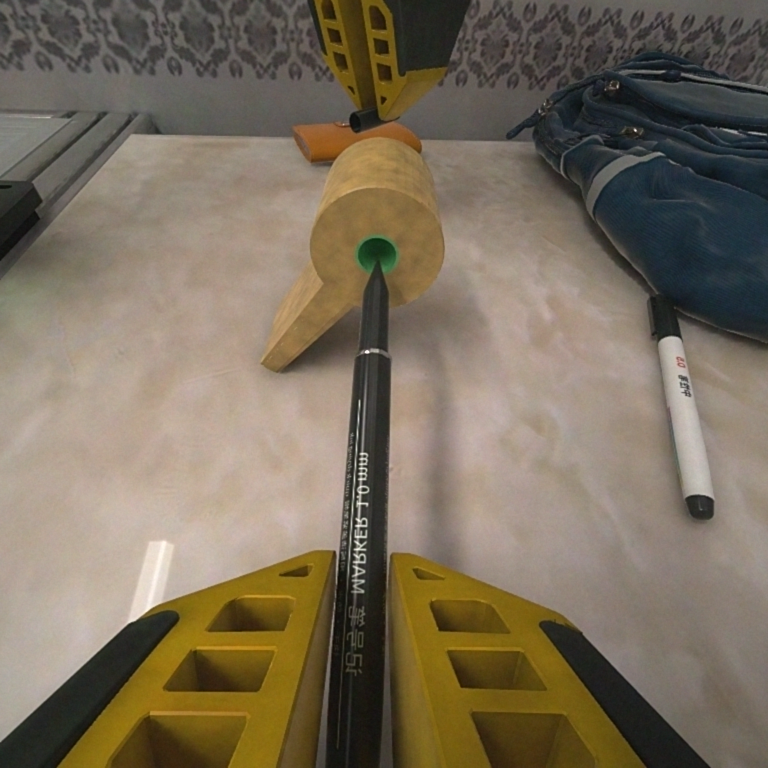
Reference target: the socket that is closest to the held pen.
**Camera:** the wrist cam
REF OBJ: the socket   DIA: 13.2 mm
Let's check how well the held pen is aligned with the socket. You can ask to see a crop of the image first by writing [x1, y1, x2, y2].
[330, 200, 450, 320]
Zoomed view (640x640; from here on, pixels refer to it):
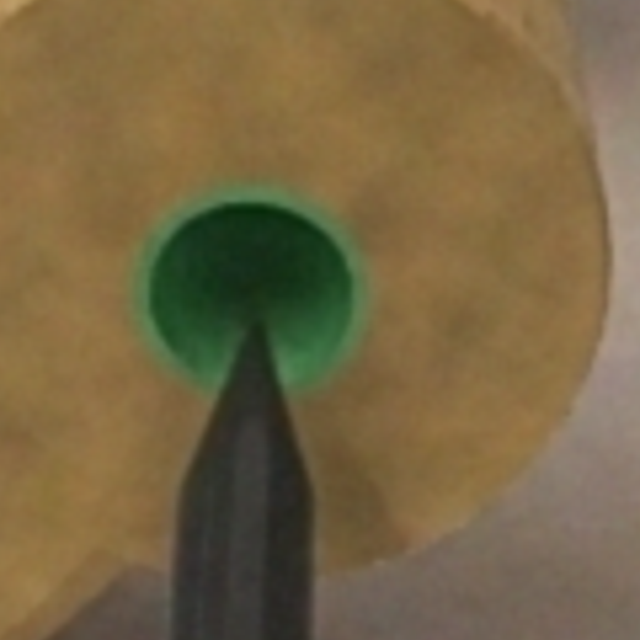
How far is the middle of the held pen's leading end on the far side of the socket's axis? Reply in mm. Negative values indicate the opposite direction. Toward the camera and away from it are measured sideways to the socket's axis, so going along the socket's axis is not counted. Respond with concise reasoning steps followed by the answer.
Leading end at (256, 314), socket at (251, 298)
Gap along the axis ≈ 4.6 mm
Pushed straight in, it lands at (258, 276)
Its miss has a component of 21.9 px toward the camera
Scale that way ≈ 14.24 px/mm
Offset = 21.9 / 14.24 = 1.5 mm
Answer: -1.5
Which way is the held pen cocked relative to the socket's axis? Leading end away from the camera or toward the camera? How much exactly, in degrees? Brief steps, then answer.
Leading end at (256, 314)
20 mm back along its center line: (243, 559)
If it were straight, that would be at (246, 505)
The difference has a component of 58.9 px away from the camera
At about 14.54 px/mm, that's 58.9 / 14.54 = 4.1 mm
Its rear end leans asin(4.1 / 20) = 12° that way, so its leading end points toward the camera
Answer: toward, 12 degrees
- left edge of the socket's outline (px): (148, 291)
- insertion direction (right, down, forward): [0.02, -0.74, 0.67]
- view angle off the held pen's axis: 42 degrees
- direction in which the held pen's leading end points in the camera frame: [0.03, -0.86, 0.50]
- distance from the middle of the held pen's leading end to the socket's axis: 1.6 mm
